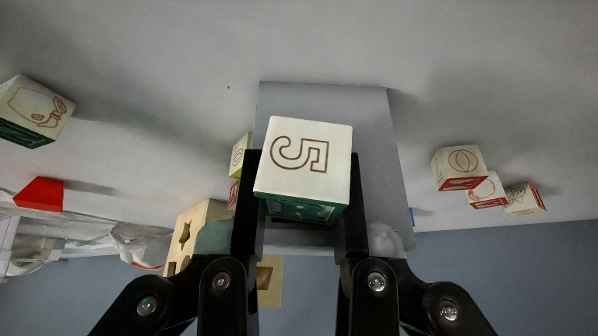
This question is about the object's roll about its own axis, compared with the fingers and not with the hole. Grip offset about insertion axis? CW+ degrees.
+7°
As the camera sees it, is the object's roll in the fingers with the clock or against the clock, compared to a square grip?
with the clock
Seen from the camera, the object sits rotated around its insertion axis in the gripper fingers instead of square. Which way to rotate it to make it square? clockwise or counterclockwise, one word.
counterclockwise
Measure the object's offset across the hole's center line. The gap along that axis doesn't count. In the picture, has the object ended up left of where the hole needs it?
Yes
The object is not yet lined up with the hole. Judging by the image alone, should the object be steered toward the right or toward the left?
Toward the right
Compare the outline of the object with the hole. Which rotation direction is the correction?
Counterclockwise
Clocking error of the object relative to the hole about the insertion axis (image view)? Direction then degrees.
CW 7 deg
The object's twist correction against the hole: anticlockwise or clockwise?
The twist correction is anticlockwise.
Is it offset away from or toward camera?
Toward
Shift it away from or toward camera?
Away
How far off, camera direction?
1 mm too close to the camera.
